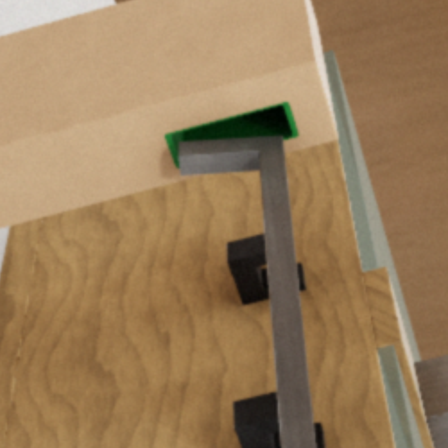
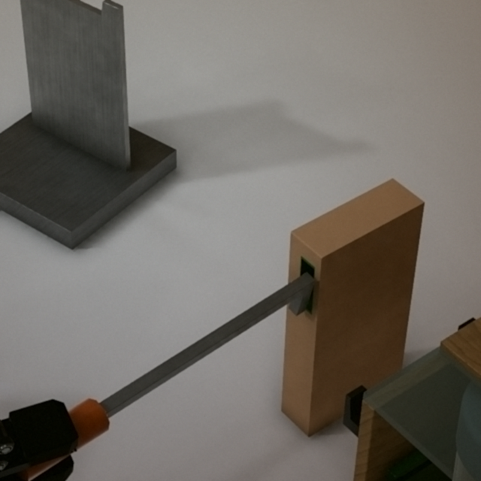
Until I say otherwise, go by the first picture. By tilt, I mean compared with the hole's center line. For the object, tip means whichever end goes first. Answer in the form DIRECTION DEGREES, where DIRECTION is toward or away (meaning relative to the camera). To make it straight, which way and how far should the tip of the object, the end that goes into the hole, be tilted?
away 3

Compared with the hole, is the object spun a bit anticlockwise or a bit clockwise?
clockwise

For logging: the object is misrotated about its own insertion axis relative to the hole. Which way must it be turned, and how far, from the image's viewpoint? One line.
counterclockwise 13 degrees

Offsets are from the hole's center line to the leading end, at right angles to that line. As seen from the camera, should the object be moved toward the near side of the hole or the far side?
near

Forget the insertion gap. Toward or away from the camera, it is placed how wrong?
Too far away from the camera

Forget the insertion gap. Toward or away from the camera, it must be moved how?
Toward the camera
